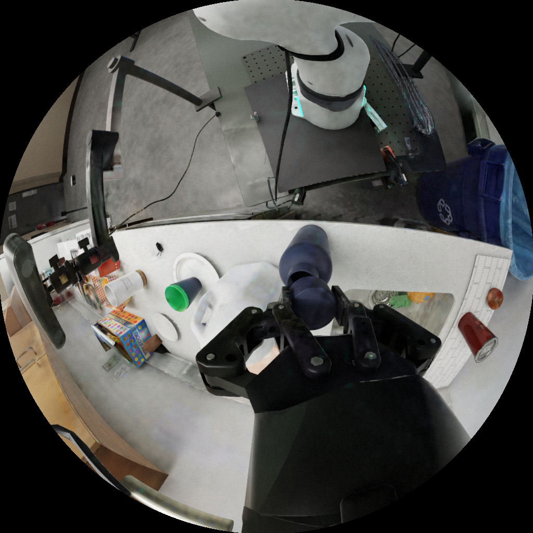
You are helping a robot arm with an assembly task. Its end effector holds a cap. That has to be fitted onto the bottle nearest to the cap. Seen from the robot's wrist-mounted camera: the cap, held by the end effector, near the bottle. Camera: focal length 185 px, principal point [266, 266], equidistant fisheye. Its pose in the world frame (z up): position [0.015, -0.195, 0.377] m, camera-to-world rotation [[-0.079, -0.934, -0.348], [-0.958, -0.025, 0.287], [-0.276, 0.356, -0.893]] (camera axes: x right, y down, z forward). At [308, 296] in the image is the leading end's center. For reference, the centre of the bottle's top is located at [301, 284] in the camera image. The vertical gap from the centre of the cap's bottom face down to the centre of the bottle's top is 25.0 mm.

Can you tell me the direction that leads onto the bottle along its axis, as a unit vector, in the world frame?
[0.00, 0.00, -1.00]
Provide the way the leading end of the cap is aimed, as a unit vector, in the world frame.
[-0.07, 0.23, -0.97]
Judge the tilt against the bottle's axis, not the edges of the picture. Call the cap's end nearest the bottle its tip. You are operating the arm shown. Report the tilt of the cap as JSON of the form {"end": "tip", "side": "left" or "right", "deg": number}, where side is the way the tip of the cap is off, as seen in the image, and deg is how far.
{"end": "tip", "side": "left", "deg": 12}
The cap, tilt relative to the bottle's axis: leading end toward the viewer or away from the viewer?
Away
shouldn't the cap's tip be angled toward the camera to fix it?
yes
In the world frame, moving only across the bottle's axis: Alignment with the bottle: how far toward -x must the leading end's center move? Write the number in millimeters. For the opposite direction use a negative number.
0.2
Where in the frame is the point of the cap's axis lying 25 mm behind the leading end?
[313, 309]
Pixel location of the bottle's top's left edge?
[285, 281]
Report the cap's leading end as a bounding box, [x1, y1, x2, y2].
[287, 276, 329, 314]
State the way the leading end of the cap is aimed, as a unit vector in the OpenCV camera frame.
[0.06, -0.29, 0.96]
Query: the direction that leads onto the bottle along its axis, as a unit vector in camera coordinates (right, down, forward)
[0.28, -0.36, 0.89]
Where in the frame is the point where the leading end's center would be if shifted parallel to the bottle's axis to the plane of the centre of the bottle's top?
[310, 284]
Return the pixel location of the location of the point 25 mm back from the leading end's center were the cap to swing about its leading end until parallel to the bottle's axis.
[306, 311]
